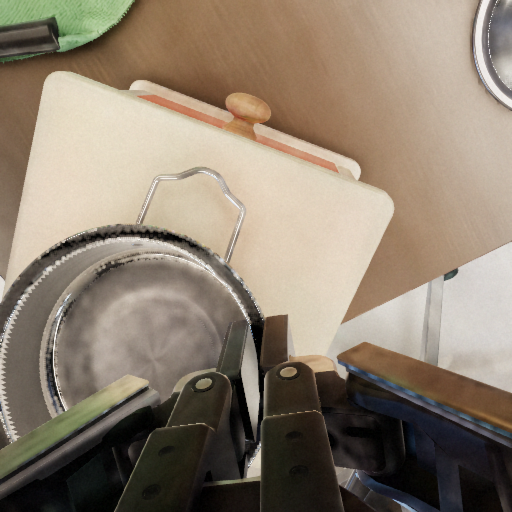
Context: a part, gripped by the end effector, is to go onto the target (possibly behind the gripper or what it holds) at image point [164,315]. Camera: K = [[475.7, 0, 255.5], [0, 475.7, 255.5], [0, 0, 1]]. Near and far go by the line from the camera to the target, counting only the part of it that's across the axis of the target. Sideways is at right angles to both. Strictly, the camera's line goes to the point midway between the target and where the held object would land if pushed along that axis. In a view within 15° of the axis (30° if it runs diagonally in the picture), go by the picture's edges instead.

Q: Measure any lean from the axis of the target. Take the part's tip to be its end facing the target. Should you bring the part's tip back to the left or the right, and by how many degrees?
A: The left, 12°
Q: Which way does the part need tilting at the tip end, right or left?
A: Left
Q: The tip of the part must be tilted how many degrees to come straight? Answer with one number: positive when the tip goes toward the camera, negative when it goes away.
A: +20°
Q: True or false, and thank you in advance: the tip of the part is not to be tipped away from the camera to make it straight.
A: True
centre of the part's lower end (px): (153, 360)
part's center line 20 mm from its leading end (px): (135, 368)
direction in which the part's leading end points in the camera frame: [0.10, 0.06, 0.99]
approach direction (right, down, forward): [0.09, -0.33, 0.94]
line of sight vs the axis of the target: 31°
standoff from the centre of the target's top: 32.2 mm
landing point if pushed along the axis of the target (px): (174, 322)
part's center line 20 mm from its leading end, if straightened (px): (137, 390)
